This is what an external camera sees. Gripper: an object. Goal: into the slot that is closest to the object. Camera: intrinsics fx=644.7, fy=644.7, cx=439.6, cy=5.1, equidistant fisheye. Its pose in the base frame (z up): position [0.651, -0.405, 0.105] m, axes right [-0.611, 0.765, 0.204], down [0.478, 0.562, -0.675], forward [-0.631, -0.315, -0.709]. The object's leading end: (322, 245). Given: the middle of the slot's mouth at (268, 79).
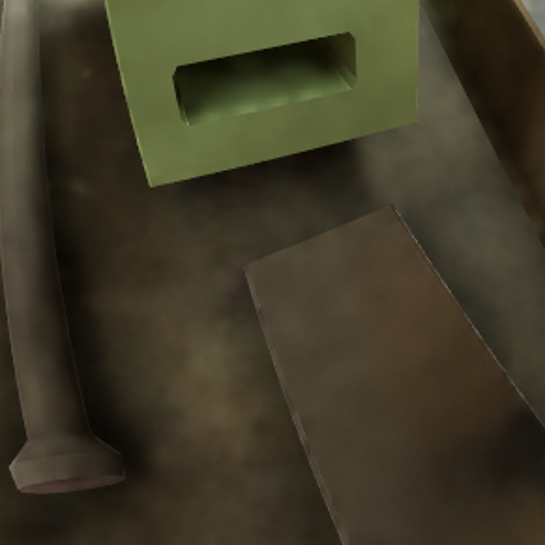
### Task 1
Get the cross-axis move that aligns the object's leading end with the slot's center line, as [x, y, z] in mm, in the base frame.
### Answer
[-2.1, -8.4, 19.0]
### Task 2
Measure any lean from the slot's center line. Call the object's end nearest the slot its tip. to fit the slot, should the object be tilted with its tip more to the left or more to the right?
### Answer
left
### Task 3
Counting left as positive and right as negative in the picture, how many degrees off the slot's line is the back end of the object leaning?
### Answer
2°
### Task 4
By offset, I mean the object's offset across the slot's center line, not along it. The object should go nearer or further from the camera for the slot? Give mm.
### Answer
Nearer, 21 mm.
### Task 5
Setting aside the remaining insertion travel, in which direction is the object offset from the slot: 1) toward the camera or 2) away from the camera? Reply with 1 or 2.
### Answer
2
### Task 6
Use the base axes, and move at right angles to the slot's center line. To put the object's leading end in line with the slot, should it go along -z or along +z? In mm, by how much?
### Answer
19 mm +z
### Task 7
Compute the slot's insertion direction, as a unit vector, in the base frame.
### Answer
[-0.40, -0.82, -0.41]
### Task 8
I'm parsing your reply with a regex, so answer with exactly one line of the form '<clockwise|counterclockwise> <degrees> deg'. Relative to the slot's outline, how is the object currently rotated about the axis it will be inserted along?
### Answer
counterclockwise 9 deg
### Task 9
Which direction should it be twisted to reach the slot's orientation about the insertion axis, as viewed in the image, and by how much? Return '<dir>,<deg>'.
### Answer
clockwise,9
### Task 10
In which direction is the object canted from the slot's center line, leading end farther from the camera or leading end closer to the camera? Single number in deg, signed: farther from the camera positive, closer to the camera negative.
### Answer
0
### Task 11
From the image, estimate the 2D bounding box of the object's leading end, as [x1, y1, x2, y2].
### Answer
[239, 199, 400, 287]
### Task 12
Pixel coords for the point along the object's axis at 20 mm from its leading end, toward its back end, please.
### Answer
(376, 359)
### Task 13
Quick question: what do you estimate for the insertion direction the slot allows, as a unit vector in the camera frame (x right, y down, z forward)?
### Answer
[-0.46, -0.38, 0.80]
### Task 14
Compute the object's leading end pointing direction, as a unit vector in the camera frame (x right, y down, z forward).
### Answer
[-0.43, -0.40, 0.81]
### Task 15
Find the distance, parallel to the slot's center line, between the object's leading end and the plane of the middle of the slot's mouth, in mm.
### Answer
11 mm
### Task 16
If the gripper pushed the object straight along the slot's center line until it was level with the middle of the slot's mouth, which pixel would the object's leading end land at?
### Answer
(297, 195)
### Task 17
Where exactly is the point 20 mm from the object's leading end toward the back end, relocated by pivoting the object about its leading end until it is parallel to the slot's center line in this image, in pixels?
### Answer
(382, 355)
